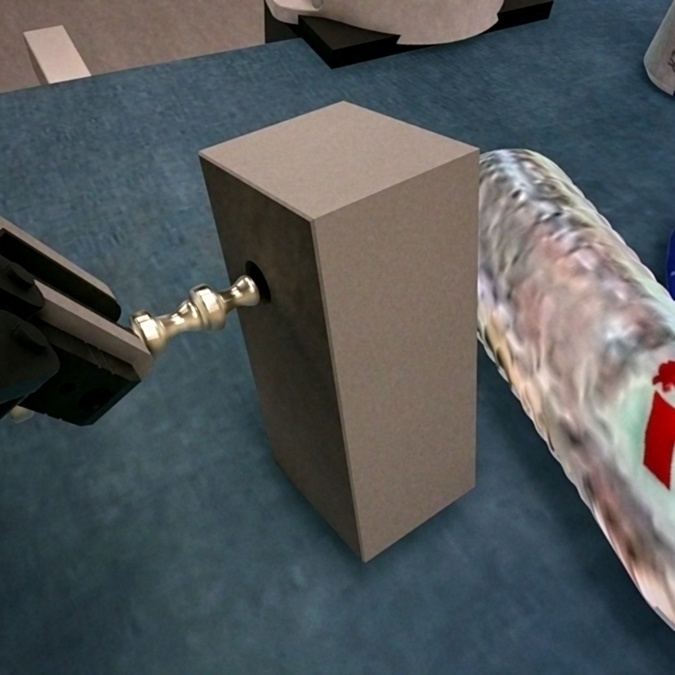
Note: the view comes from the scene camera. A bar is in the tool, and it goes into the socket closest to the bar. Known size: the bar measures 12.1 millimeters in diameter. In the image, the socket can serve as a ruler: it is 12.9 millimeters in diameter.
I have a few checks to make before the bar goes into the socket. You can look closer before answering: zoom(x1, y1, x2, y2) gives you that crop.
zoom(50, 170, 280, 400)
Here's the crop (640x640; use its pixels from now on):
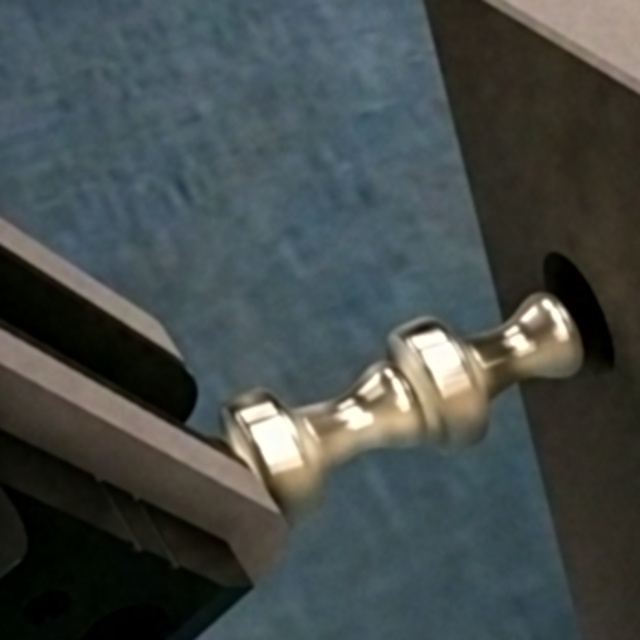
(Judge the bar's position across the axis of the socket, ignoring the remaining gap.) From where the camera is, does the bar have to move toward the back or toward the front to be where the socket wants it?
back
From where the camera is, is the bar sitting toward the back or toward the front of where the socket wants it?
front
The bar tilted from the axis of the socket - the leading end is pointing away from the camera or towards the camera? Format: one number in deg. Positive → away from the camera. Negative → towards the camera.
0
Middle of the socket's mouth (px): (578, 315)
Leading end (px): (569, 327)
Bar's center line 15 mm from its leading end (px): (422, 392)
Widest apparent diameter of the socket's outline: 137 px
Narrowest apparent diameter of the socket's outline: 46 px
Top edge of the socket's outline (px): (549, 252)
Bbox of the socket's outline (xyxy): [543, 251, 614, 377]
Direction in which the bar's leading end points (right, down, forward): [0.82, -0.41, 0.40]
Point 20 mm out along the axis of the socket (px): (387, 401)
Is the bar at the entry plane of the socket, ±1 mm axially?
No
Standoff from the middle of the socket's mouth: 3 mm
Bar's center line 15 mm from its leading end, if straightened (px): (423, 394)
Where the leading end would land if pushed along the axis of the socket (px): (598, 314)
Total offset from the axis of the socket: 5 mm
